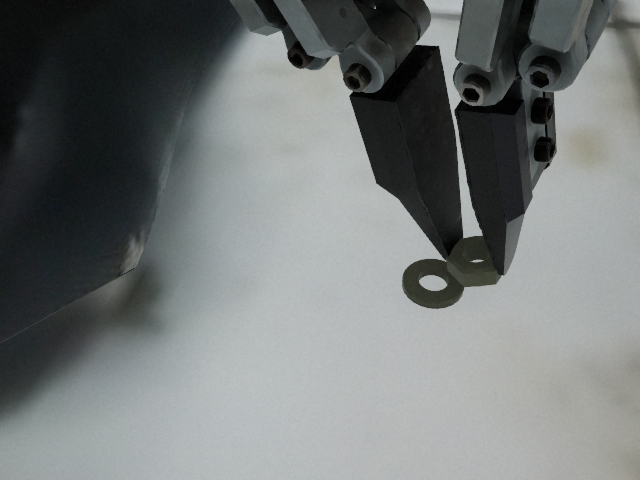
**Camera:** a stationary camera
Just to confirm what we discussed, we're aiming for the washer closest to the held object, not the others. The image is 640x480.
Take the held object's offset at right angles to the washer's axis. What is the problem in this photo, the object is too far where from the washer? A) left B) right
B
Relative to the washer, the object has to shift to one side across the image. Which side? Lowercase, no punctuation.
left
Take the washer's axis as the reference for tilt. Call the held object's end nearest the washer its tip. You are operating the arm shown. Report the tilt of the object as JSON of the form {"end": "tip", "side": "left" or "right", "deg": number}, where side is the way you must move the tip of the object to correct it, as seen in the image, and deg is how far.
{"end": "tip", "side": "left", "deg": 12}
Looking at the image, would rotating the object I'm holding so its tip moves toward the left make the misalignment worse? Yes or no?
No
